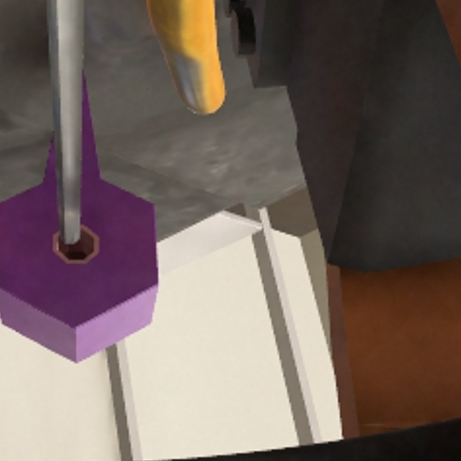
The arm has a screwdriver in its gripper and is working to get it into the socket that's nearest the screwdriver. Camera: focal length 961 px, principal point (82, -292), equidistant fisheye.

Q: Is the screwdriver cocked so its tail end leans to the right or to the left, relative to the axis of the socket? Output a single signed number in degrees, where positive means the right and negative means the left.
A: -1
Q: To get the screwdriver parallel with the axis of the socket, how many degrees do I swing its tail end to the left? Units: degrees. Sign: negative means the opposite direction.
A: -1
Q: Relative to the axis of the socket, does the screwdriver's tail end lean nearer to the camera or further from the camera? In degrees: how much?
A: Nearer, 1 deg
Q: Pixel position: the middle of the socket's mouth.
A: (75, 244)
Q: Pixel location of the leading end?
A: (70, 235)
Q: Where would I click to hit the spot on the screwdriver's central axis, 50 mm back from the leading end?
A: (62, 144)
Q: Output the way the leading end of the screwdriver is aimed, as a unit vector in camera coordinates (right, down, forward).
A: [0.02, 0.80, 0.59]
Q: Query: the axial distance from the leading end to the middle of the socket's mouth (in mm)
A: 9.5 mm
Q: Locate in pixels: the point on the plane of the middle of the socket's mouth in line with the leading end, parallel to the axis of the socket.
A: (70, 250)
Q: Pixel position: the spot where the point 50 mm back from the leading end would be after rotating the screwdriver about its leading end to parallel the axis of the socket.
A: (68, 139)
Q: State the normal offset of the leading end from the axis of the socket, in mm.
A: 2.2 mm
